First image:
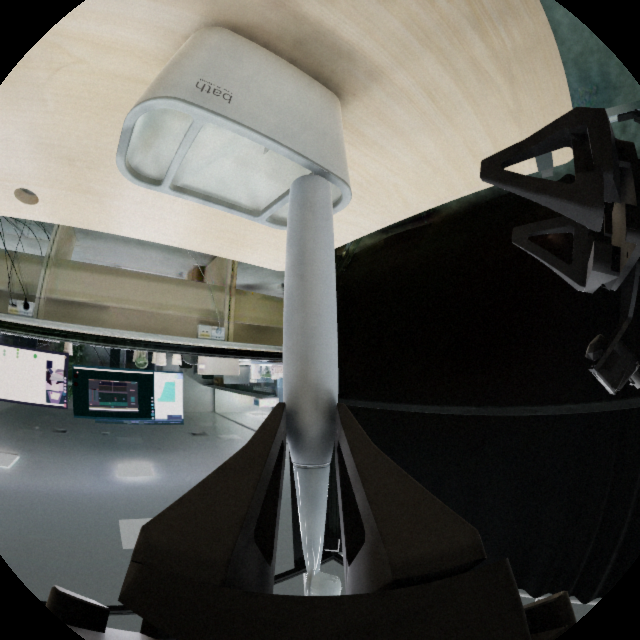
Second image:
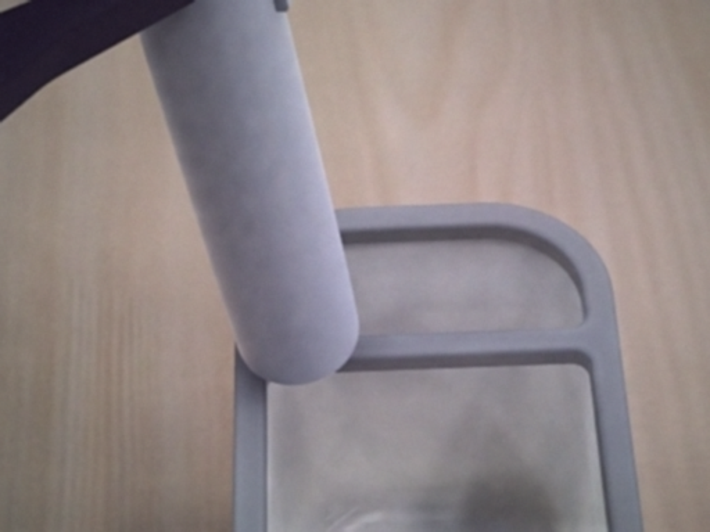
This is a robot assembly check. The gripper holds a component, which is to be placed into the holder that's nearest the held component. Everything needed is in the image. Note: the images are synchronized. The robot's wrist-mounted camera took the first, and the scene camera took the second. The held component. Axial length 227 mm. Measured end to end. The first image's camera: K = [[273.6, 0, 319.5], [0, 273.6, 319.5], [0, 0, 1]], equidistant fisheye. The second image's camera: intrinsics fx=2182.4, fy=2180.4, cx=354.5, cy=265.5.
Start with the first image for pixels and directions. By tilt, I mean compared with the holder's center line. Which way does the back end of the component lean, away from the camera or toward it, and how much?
Toward the camera, 7 degrees.

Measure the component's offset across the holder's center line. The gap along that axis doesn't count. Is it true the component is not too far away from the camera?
Yes

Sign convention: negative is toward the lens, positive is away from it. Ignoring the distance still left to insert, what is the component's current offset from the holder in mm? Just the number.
-31.2

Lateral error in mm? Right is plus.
2.8 mm

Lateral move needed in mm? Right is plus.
-2.8 mm

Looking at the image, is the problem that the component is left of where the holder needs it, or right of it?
It's right of it.
